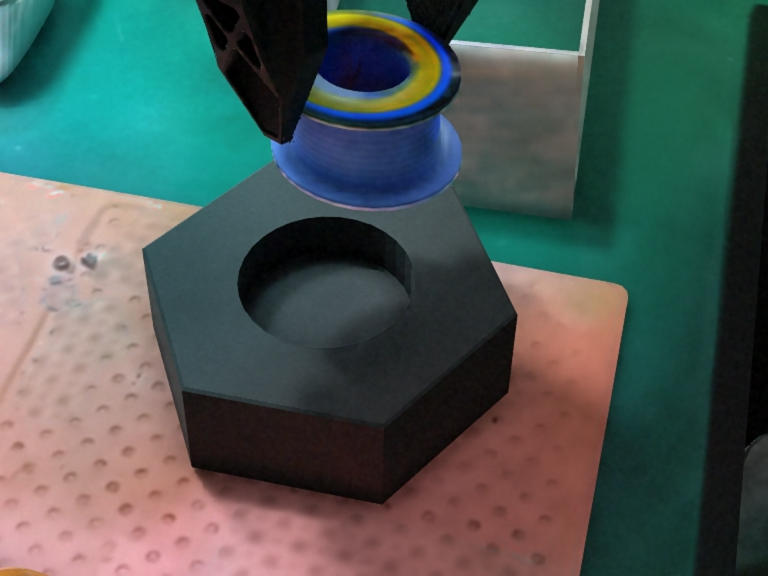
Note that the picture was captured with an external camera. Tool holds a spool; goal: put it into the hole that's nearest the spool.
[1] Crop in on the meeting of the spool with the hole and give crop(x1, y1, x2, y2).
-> crop(80, 50, 550, 520)
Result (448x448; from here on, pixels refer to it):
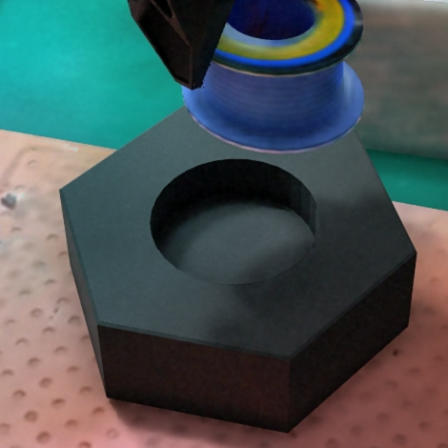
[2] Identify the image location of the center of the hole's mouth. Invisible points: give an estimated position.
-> [234, 218]
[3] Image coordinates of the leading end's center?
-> [273, 95]
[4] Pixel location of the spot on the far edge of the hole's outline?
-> [235, 158]
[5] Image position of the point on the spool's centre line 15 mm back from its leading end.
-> [278, 41]
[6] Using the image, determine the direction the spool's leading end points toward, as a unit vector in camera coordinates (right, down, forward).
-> [-0.09, 0.74, 0.66]
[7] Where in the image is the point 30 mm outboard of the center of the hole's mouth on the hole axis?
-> [233, 133]
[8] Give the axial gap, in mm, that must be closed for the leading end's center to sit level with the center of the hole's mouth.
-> 43.8 mm
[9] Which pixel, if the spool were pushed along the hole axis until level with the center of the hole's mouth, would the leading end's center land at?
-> [272, 223]
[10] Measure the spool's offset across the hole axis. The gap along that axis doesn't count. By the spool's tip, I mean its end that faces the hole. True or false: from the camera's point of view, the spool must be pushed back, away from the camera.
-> True
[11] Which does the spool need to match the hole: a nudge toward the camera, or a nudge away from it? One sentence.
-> It needs a nudge away from the camera.
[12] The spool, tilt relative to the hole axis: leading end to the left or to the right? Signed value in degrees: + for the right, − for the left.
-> -4
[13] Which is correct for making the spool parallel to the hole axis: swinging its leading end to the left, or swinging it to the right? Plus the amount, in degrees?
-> right, 4 degrees
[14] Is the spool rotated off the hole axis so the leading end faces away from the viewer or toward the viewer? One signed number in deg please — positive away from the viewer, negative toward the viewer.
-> -5
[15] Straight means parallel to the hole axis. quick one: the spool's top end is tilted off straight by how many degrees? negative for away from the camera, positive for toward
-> -5°
